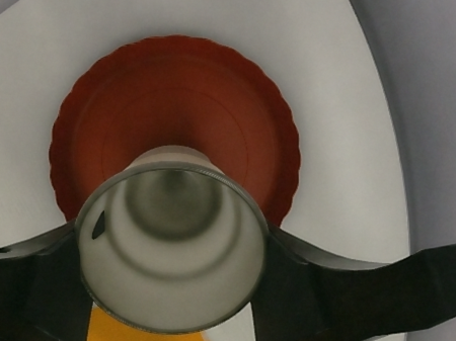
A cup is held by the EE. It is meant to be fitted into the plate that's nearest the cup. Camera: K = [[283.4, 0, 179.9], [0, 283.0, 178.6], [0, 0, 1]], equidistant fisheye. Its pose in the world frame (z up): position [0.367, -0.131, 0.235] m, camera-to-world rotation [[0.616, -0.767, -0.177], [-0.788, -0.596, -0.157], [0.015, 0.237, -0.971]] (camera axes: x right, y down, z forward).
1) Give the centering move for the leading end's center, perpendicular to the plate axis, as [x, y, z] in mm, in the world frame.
[14.4, 10.0, 0.0]
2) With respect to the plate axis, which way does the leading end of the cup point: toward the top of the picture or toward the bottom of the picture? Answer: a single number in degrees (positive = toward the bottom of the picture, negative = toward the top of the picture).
-1
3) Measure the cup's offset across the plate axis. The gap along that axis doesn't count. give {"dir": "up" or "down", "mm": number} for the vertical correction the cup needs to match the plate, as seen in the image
{"dir": "up", "mm": 17.5}
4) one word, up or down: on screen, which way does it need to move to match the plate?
up
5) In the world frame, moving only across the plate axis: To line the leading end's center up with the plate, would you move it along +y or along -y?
+y
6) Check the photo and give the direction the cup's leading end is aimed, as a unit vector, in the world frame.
[0.01, 0.01, -1.00]
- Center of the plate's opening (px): (174, 169)
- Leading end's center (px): (173, 196)
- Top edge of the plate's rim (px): (174, 37)
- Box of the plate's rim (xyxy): [51, 37, 298, 280]
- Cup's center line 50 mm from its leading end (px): (172, 227)
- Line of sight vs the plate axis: 12 deg
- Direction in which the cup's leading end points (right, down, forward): [-0.01, -0.25, 0.97]
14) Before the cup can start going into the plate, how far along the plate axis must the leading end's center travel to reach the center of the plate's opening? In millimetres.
Can't tell exactly from nearly end-on: roughly 0 to 9 mm. A side view would help.
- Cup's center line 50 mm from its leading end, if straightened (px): (172, 226)
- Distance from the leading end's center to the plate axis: 17.5 mm
